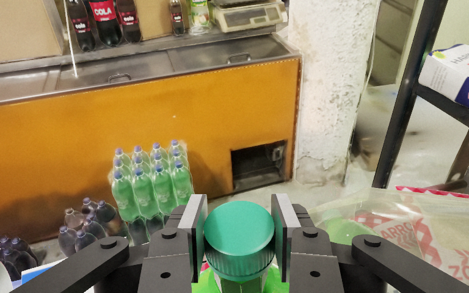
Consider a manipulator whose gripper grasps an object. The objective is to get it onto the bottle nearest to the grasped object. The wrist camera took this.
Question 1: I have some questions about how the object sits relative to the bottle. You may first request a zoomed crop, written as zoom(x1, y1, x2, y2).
zoom(180, 173, 300, 293)
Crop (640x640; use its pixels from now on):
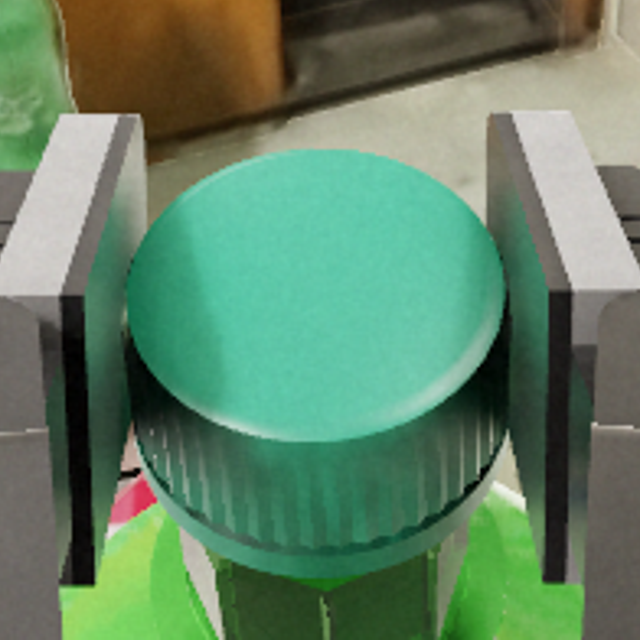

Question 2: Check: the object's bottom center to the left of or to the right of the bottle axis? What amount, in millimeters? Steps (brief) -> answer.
Bottom at [321, 408], bottle at [321, 469]
Gap along the axis ≈ 10.6 mm
Pushed straight on, it lands at [326, 484]
Its miss has a component of 4.3 px right
Scale that way ≈ 11.44 px/mm
Offset = 4.3 / 11.44 = 0.4 mm
Answer: Right, 0.4 mm

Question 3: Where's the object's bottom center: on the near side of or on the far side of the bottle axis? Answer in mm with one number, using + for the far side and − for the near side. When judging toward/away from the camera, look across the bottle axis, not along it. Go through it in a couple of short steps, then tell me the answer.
Bottom at [321, 408], bottle at [321, 469]
Gap along the axis ≈ 10.6 mm
Pushed straight on, it lands at [326, 484]
Its miss has a component of 15.3 px to the near side
Scale that way ≈ 9.88 px/mm
Offset = 15.3 / 9.88 = 1.5 mm
Answer: -1.5

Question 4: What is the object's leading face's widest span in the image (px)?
376 px

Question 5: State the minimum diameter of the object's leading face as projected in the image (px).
312 px

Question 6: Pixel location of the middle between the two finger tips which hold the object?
[317, 247]

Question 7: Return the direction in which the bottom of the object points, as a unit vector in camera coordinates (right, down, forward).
[0.05, 0.81, 0.58]

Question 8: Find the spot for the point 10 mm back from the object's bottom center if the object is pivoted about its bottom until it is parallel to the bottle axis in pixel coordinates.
[316, 330]
